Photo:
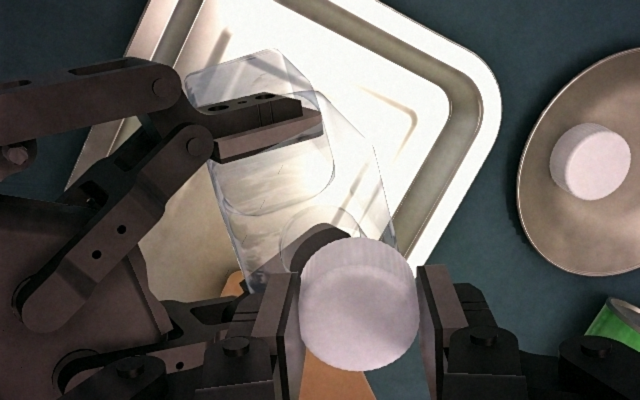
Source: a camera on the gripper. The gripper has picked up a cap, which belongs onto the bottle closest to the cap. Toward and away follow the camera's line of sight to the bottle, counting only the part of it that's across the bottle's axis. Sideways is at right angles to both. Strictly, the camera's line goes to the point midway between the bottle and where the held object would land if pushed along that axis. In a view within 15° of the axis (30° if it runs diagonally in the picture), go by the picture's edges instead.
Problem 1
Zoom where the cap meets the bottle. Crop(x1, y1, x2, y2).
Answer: crop(220, 130, 470, 380)
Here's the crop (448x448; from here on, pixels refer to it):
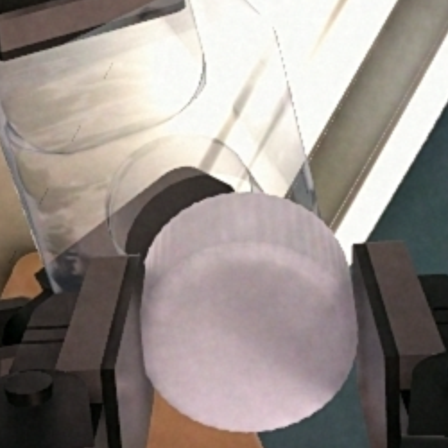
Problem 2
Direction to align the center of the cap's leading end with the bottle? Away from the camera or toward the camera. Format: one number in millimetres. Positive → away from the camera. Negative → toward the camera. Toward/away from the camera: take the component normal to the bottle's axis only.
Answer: -2
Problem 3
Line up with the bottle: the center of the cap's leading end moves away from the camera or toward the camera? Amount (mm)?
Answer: Toward, 2 mm
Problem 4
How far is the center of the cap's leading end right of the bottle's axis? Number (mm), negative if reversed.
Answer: 3
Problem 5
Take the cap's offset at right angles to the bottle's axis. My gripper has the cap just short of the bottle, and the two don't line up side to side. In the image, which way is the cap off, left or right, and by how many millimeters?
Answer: Right, 3 mm
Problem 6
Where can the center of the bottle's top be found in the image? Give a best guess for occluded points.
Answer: (178, 202)
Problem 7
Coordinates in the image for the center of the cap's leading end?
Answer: (245, 284)
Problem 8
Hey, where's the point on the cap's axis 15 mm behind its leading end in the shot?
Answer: (247, 342)
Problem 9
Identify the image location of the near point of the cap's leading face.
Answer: (201, 198)
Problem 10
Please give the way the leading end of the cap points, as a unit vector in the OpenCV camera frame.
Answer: [0.04, -0.39, 0.92]
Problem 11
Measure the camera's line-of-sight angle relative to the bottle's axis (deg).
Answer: 29°
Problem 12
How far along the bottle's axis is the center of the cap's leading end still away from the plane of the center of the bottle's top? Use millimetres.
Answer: 27 mm
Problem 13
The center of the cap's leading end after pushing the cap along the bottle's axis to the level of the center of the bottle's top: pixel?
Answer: (198, 201)
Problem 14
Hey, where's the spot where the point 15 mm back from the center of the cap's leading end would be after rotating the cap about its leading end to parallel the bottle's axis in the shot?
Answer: (278, 340)
